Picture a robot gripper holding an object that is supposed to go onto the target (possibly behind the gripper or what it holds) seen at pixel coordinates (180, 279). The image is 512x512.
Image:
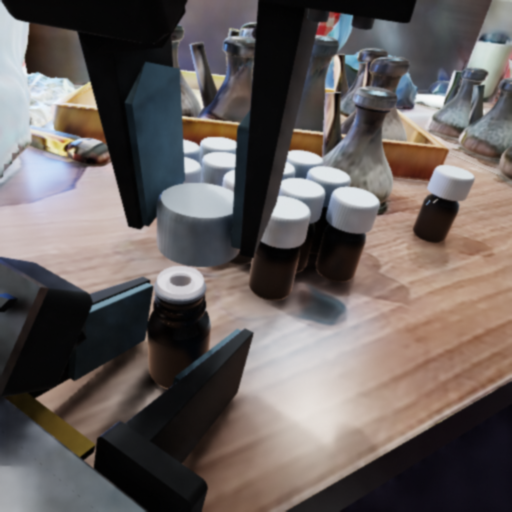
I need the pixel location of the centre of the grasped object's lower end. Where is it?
(199, 243)

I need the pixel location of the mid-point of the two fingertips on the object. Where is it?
(206, 211)

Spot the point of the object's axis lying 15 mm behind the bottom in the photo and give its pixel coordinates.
(201, 201)

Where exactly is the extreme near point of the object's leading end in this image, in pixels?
(199, 267)

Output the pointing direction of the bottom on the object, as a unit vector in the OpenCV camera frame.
[-0.13, 0.83, 0.54]

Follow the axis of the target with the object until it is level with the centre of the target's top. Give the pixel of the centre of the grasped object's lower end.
(196, 289)

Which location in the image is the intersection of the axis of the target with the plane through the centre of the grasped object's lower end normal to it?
(181, 233)

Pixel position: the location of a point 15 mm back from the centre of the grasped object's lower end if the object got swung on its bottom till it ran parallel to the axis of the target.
(201, 202)

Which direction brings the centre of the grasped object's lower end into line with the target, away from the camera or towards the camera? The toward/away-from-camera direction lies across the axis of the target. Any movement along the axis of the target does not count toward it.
away

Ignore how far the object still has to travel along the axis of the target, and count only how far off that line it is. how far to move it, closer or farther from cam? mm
farther, 5.8 mm

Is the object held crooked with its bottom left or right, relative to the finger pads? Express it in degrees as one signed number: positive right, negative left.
0
